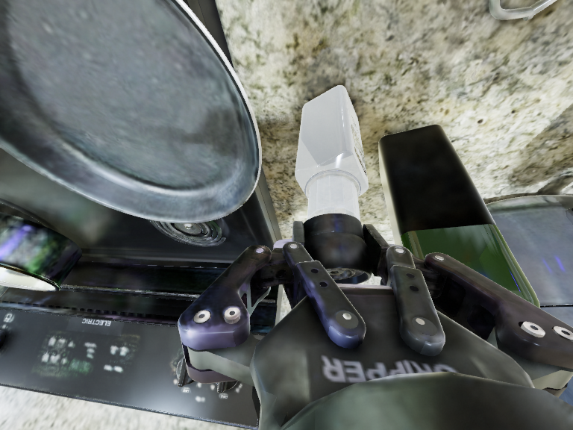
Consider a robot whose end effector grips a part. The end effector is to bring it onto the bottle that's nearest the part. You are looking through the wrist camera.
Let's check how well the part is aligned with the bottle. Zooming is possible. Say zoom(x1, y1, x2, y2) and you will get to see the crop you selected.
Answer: zoom(260, 180, 380, 300)
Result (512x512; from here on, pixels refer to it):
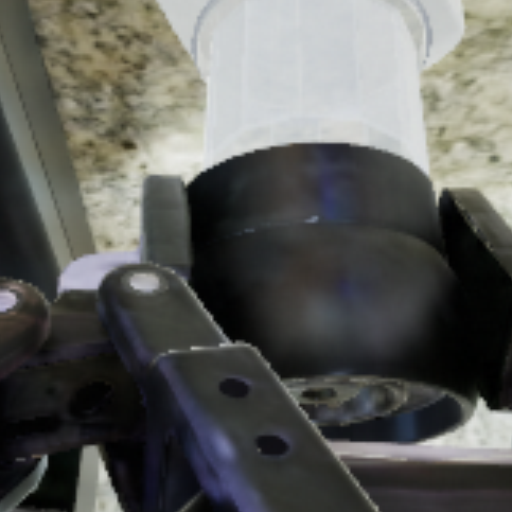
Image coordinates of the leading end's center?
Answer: (301, 208)
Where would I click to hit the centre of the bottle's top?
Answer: (311, 181)
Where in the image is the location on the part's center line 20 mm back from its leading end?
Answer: (311, 310)
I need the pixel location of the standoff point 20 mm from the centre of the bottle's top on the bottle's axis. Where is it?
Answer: (313, 276)
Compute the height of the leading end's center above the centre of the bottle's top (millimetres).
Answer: 4.8
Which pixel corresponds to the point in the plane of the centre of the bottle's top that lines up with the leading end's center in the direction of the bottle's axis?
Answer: (301, 187)
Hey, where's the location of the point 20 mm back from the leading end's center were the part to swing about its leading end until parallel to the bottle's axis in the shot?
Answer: (303, 305)
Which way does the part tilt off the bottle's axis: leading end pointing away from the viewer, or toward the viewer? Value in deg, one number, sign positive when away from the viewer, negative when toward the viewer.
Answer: -6
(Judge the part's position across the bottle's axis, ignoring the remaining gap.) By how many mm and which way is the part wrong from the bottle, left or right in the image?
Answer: 1.9 mm left
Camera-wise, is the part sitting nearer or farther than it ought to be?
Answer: farther
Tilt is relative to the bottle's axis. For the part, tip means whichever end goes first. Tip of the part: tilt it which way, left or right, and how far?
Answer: 4° to the right
